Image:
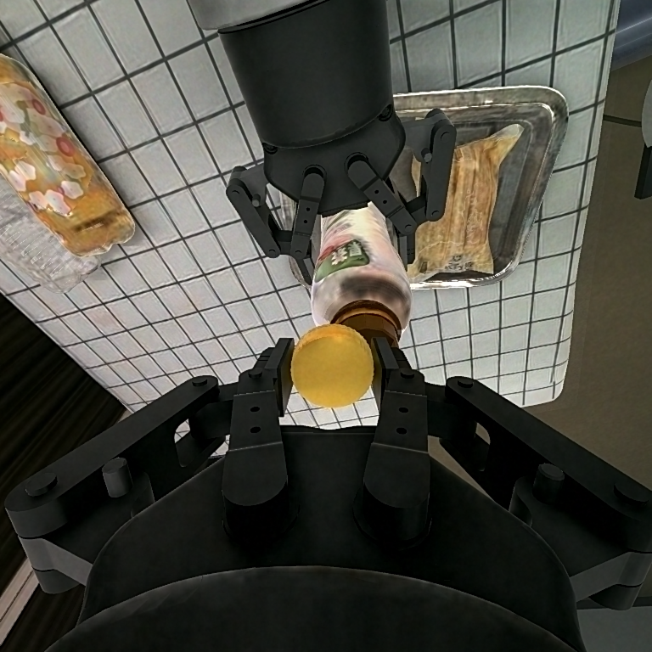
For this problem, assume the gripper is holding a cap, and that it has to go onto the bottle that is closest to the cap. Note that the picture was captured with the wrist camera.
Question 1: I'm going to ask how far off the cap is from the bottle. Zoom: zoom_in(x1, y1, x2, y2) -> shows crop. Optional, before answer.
zoom_in(210, 290, 410, 490)
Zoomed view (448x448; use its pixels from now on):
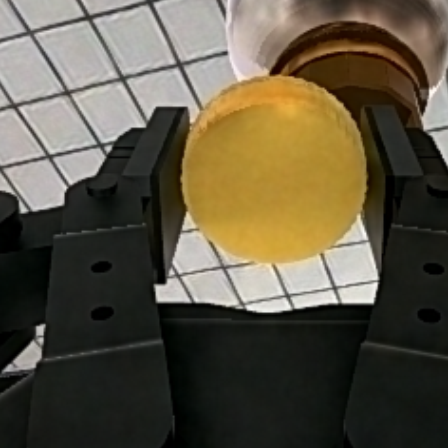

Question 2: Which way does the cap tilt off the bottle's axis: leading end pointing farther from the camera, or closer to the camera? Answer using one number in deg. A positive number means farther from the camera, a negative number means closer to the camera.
17

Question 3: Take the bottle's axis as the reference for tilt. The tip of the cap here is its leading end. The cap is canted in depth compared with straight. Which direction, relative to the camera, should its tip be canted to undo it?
Toward the camera

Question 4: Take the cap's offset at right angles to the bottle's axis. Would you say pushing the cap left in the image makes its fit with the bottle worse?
Yes

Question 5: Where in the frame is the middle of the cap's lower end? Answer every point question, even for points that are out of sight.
x=274, y=158

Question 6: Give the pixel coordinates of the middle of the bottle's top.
x=350, y=139

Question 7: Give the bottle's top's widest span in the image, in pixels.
149 px

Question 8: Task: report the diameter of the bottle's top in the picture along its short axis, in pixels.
109 px

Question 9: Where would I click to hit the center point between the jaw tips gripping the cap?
x=274, y=156

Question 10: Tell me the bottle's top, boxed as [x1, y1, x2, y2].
[276, 80, 425, 190]

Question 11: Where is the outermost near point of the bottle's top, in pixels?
x=350, y=80

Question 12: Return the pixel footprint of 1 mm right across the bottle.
4.4

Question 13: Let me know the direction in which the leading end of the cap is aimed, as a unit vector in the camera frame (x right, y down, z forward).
[0.03, -0.34, 0.94]

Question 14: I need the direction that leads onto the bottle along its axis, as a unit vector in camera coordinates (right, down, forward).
[0.03, -0.61, 0.80]

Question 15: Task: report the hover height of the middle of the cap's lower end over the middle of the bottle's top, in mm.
6.7 mm

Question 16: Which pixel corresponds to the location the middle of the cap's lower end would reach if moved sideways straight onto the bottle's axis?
x=352, y=159

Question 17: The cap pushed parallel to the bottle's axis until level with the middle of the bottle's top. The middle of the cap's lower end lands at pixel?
x=274, y=138
